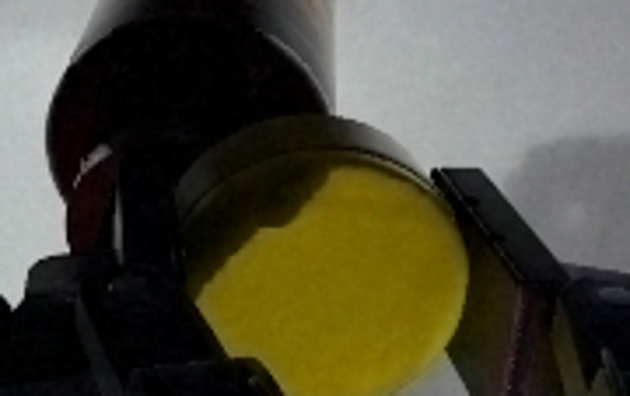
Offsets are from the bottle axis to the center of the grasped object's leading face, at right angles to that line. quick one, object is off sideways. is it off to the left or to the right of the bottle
to the right
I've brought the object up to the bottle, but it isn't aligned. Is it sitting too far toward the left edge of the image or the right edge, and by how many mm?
The right edge, 19 mm
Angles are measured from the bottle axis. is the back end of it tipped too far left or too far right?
right
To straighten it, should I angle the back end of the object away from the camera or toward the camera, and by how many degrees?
Away from the camera, 4 degrees
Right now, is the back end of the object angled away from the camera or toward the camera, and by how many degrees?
Toward the camera, 4 degrees
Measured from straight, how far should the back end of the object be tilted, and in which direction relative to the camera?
4°, away from the camera
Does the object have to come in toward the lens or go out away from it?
out
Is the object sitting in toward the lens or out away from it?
in
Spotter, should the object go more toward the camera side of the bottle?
No
